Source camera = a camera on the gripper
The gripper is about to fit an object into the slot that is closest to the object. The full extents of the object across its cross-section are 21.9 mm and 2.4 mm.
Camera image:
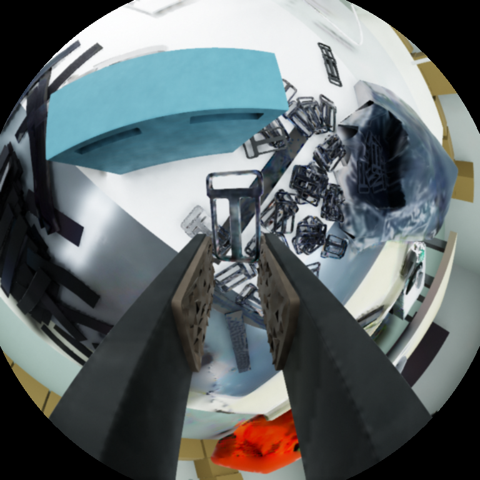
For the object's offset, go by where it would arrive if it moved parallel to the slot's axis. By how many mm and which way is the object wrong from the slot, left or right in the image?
0.8 mm left

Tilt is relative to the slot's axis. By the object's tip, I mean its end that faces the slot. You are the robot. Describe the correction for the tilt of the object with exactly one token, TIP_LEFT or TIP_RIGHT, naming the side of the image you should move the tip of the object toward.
TIP_LEFT

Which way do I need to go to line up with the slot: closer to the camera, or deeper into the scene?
Closer to the camera.

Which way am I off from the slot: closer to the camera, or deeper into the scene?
Deeper into the scene.
